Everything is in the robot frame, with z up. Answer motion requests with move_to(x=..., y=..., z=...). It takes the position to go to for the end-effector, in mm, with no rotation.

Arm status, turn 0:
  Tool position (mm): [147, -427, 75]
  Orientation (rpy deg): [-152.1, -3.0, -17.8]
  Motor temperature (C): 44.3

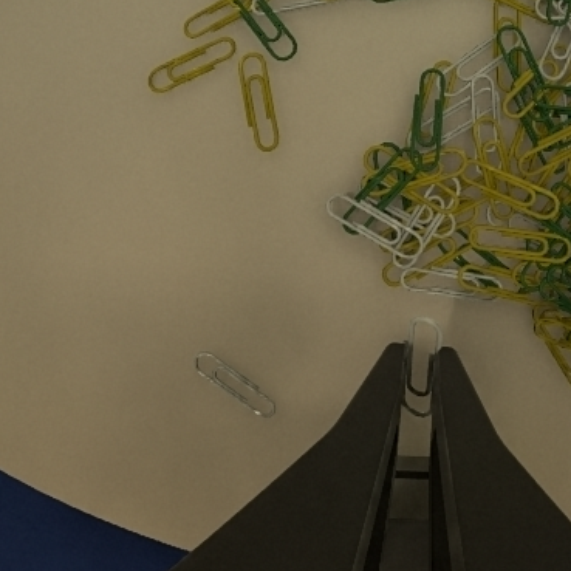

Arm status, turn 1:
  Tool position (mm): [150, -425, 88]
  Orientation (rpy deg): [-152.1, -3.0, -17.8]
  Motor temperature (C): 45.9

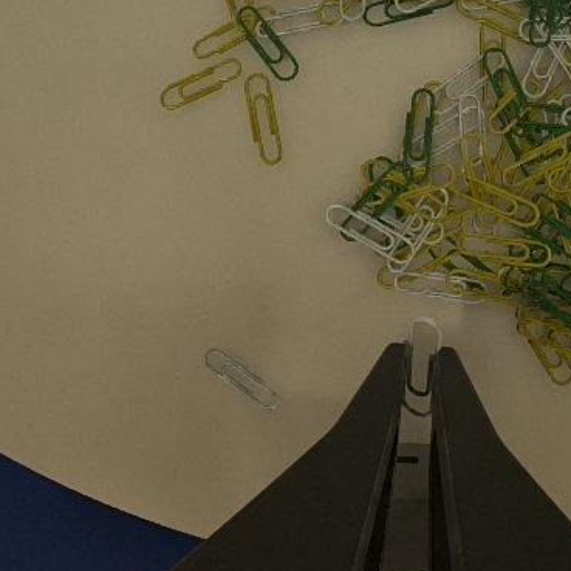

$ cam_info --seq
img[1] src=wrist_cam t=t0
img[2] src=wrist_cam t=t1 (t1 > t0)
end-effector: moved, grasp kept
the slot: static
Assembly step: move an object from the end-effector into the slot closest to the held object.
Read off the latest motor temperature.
45.9 C
